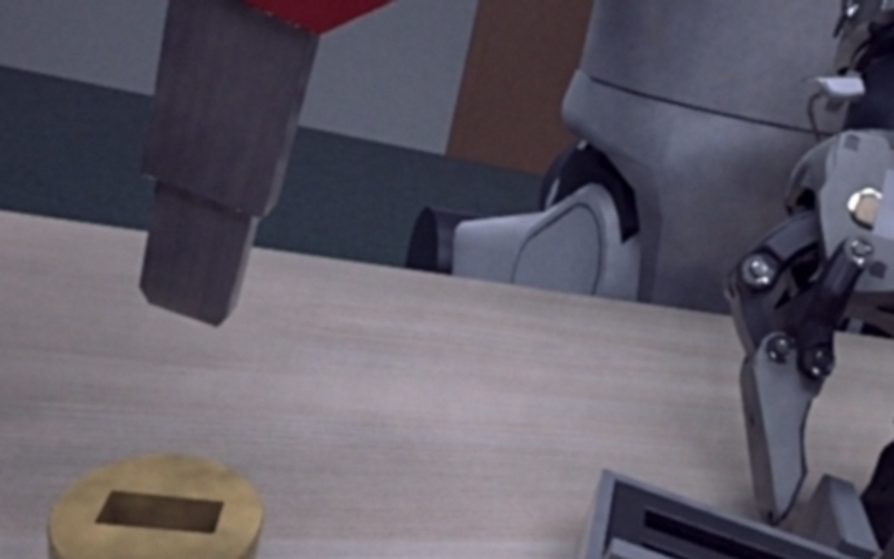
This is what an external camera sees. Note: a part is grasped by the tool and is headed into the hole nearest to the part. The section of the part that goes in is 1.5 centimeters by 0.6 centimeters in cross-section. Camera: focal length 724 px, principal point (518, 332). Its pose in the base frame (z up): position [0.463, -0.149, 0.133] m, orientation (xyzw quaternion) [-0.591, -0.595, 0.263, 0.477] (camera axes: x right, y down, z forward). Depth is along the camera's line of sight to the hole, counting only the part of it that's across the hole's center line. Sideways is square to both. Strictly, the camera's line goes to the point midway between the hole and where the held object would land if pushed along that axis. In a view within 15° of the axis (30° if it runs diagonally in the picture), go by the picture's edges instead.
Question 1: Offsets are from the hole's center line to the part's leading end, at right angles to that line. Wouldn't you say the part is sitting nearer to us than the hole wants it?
No

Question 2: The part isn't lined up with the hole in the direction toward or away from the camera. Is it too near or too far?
Too far

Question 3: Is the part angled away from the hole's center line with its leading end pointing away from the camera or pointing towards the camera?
Away

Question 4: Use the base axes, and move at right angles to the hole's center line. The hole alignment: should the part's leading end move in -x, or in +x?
+x

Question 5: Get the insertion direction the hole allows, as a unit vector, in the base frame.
[0.00, 0.00, -1.00]

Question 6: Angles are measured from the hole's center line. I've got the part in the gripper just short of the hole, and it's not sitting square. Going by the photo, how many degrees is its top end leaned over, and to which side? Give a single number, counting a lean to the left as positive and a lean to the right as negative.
-5.5°

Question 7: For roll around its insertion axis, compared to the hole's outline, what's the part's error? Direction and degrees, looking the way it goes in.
Clockwise 8.1°

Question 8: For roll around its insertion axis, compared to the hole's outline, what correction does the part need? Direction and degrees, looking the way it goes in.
Counterclockwise 8.1°

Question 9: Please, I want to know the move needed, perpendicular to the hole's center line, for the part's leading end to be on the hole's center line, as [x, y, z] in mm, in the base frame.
[3.9, -0.3, 0.0]

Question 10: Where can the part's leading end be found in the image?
(185, 314)

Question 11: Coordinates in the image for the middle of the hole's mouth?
(162, 512)

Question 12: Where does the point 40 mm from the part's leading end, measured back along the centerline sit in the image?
(245, 29)

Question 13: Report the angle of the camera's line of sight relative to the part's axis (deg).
54.5 degrees

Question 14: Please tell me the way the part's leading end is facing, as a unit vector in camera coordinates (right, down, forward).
[-0.39, 0.79, 0.48]

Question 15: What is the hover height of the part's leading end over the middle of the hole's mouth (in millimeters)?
32.0 mm

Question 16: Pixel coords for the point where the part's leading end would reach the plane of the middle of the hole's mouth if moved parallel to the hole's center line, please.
(171, 495)

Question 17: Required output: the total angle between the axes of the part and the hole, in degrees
10.2 degrees
